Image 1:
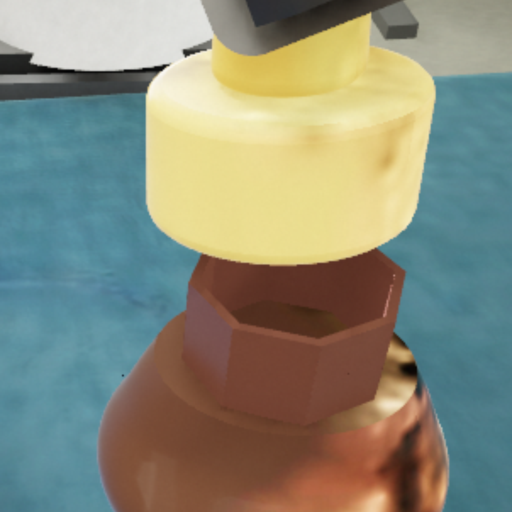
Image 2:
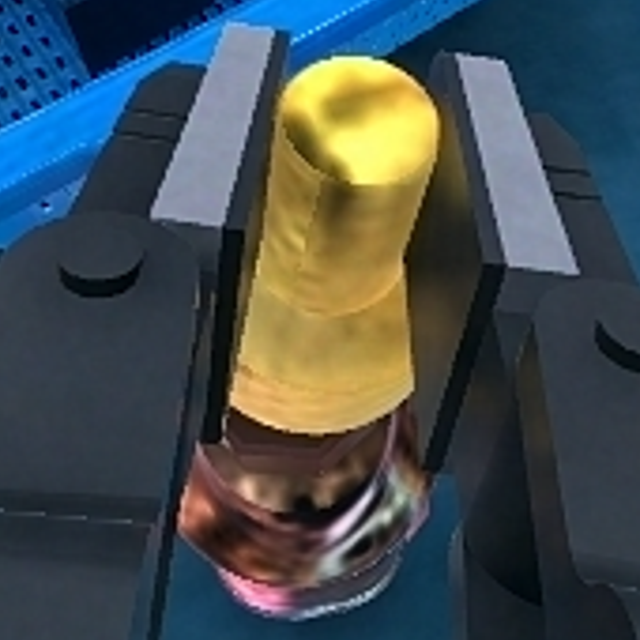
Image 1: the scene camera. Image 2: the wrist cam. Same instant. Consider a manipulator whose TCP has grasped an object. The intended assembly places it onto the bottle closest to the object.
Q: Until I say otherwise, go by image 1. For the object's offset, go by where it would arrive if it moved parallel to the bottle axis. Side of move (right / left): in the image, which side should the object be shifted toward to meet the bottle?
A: Right
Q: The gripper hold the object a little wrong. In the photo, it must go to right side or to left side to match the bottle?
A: Right side
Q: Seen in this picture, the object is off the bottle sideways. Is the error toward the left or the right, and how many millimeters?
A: Toward the left, 4 mm
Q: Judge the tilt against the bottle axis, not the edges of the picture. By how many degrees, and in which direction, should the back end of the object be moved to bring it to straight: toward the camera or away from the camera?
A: 7°, toward the camera
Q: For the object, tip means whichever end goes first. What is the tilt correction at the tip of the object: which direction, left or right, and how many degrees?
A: Left, 4°
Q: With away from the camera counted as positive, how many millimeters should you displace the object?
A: -4 mm
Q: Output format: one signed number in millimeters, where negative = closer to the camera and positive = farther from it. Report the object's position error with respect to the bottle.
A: 4
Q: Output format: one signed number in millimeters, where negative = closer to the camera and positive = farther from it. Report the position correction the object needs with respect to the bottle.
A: -4
